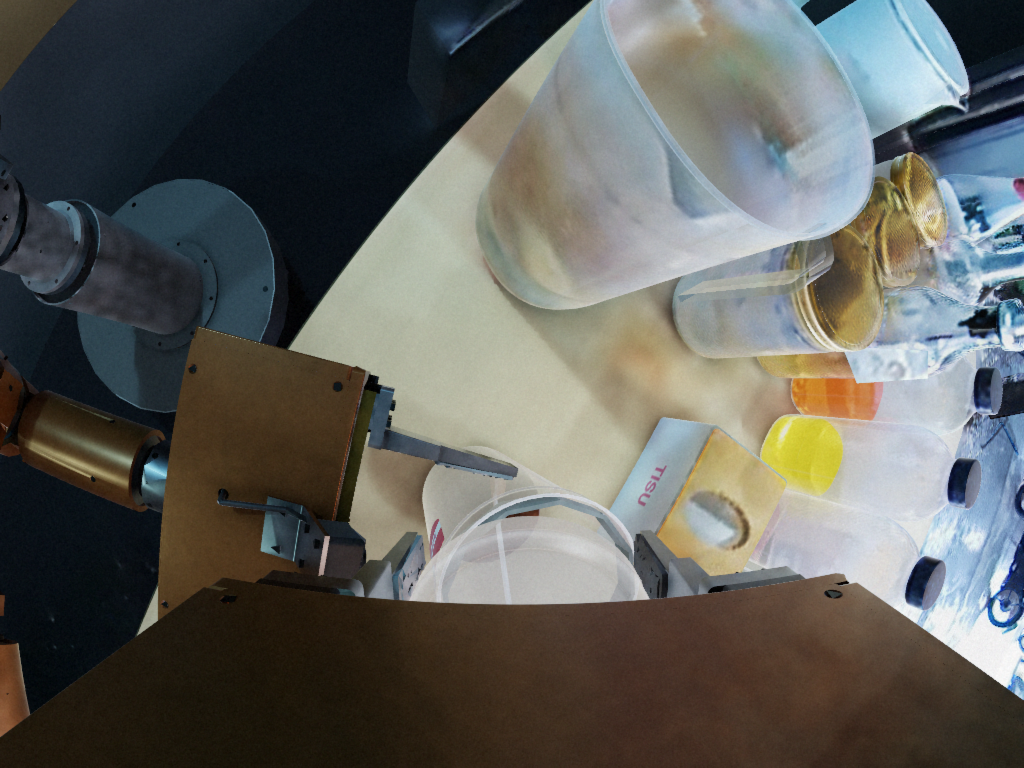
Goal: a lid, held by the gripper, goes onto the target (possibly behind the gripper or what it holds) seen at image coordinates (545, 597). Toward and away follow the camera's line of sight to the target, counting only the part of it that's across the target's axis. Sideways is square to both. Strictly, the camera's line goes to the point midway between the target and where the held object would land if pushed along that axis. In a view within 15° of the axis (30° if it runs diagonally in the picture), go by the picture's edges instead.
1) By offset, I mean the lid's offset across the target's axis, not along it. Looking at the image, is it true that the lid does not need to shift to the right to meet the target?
No
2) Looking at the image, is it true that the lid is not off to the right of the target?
Yes
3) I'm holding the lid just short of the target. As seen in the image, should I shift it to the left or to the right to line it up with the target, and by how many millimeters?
To the right, 12.8 mm
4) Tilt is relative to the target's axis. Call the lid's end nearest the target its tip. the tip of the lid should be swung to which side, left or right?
left
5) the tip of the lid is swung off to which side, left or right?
right
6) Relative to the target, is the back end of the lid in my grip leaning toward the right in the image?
No
